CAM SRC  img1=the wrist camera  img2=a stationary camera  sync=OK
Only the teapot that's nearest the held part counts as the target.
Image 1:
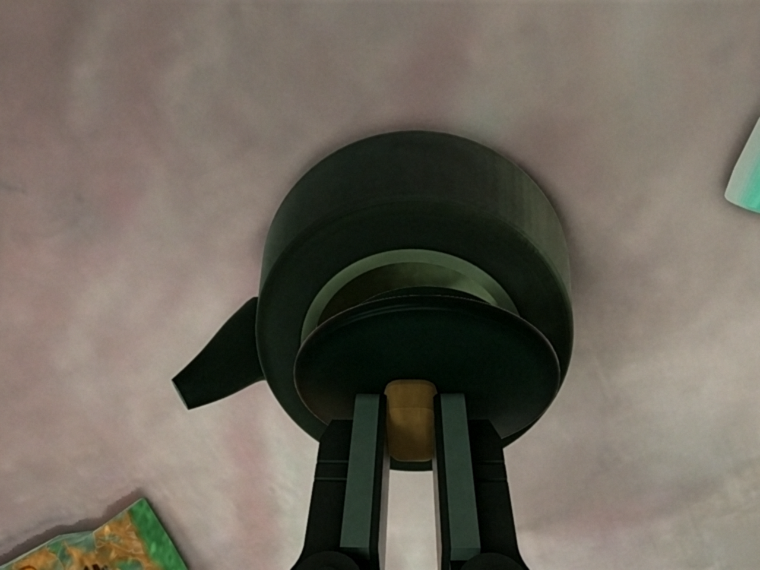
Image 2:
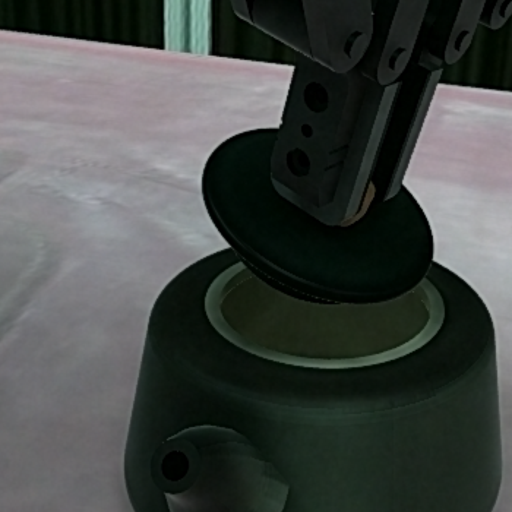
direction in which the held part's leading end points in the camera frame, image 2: [-0.42, 0.74, 0.52]

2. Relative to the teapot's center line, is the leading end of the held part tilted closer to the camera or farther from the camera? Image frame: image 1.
closer

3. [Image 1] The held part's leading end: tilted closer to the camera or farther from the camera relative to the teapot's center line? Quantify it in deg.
closer, 24 degrees
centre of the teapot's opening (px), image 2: [326, 299]
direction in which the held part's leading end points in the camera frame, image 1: [0.04, -0.75, 0.66]
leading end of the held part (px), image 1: [424, 342]
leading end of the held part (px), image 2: [305, 242]
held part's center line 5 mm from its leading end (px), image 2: [312, 228]
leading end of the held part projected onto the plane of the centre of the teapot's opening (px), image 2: [303, 282]

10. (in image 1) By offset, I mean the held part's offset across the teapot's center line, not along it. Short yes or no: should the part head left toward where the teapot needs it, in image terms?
Yes

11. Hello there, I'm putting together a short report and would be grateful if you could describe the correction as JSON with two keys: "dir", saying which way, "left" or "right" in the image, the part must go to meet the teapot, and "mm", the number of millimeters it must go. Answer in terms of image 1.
{"dir": "left", "mm": 3}

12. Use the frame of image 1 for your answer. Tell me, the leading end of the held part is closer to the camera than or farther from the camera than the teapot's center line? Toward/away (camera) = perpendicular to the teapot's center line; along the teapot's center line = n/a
closer

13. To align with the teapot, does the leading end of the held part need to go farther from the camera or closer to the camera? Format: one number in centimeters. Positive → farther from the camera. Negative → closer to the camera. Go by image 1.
+1.0
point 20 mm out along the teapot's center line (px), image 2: [331, 227]
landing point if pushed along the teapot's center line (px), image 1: [424, 320]
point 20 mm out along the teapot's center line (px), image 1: [411, 397]
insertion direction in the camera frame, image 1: [0.06, -0.42, 0.91]

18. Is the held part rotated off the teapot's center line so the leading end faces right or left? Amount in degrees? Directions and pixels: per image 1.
0 degrees
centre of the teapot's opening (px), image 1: [412, 353]
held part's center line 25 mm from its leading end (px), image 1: [425, 435]

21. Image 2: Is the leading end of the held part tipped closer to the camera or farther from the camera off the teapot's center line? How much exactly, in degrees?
farther, 14 degrees
